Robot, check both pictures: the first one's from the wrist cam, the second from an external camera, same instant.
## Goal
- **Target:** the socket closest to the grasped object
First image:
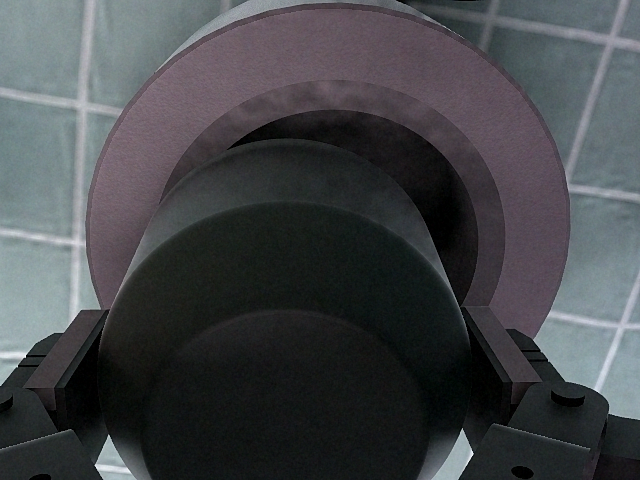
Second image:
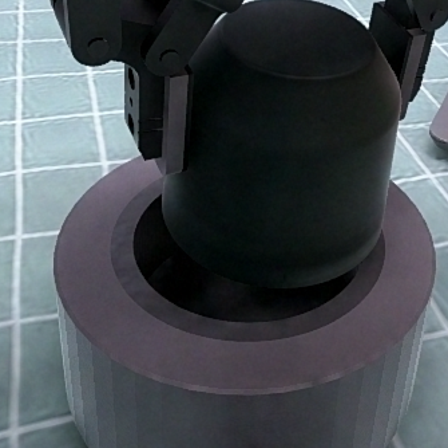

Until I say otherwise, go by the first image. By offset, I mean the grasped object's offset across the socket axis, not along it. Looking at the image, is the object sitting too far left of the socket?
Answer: Yes
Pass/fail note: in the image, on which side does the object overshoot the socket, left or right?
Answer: Left
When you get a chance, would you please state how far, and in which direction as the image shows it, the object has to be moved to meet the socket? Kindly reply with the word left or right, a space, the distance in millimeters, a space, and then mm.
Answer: right 11.4 mm
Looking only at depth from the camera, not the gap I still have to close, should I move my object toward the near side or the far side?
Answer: Toward the near side.
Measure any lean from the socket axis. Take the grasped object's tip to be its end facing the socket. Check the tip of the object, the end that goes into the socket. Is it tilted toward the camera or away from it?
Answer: Away from it
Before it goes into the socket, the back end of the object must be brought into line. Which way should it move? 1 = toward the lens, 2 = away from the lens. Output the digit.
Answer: 2
